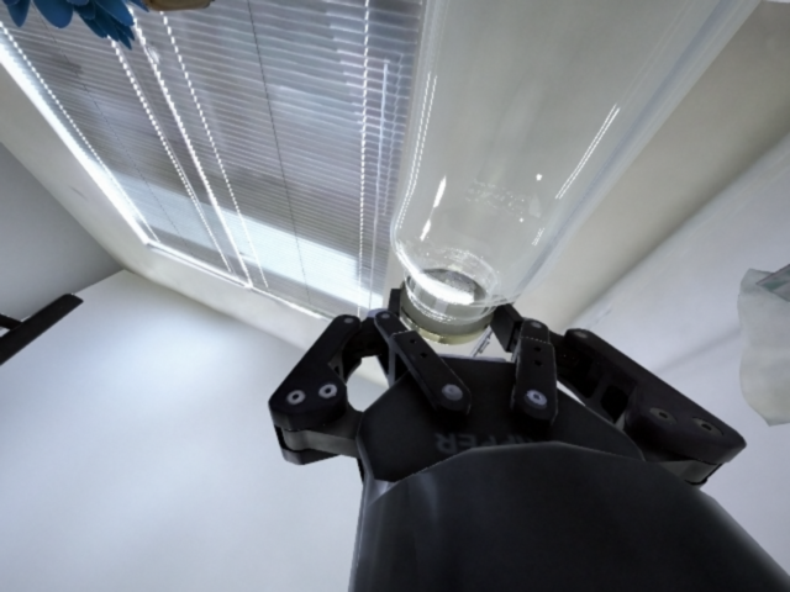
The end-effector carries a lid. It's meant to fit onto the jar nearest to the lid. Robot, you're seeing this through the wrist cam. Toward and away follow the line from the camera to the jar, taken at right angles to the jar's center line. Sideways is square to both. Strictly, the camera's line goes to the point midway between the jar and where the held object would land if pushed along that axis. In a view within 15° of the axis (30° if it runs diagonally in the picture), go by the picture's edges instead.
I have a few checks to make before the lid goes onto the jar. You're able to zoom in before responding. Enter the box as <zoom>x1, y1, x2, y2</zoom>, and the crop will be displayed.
<zoom>350, 200, 530, 380</zoom>
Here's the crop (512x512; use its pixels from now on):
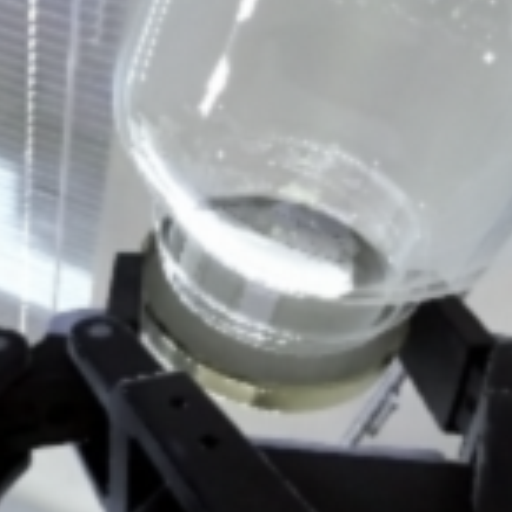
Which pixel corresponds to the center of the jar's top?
(276, 259)
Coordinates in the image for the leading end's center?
(272, 277)
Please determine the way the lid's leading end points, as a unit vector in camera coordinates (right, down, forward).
[0.07, -0.70, -0.71]
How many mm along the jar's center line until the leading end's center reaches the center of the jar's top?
6 mm
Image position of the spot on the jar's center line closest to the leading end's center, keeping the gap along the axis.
(269, 276)
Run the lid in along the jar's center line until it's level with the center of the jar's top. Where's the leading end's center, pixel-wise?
(279, 260)
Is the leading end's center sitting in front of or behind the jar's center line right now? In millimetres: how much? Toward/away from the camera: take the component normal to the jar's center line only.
0 mm
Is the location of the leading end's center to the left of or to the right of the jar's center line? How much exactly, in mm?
right, 1 mm
